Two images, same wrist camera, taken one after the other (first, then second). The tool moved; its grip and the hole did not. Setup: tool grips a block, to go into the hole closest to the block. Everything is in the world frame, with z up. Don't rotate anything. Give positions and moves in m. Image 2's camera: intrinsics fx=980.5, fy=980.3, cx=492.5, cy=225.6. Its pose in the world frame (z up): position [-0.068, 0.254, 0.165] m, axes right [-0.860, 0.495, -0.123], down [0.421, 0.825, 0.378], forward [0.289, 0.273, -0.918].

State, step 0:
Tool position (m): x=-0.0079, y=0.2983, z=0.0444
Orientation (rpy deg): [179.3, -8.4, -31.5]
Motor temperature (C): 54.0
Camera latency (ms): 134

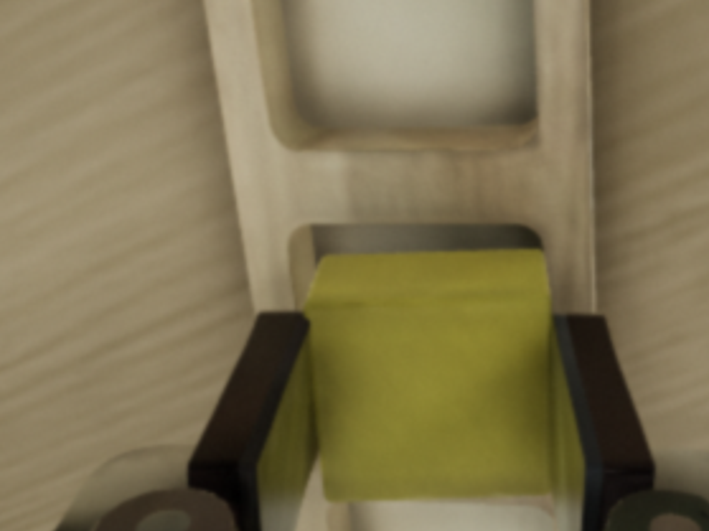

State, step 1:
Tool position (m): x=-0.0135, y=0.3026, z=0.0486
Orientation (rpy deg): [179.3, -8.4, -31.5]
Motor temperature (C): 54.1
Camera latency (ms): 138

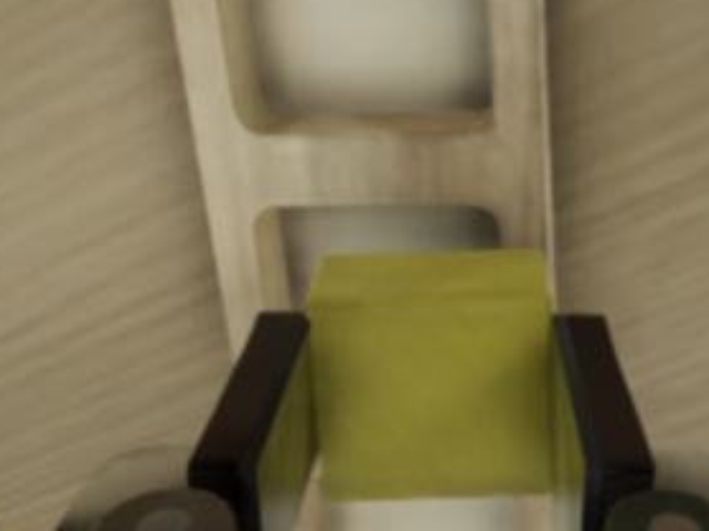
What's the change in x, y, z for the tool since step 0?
x=-0.0056, y=0.0043, z=0.0042
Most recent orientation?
[179.3, -8.4, -31.5]
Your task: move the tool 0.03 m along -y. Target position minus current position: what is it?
x=0.0000, y=-0.0300, z=0.0000
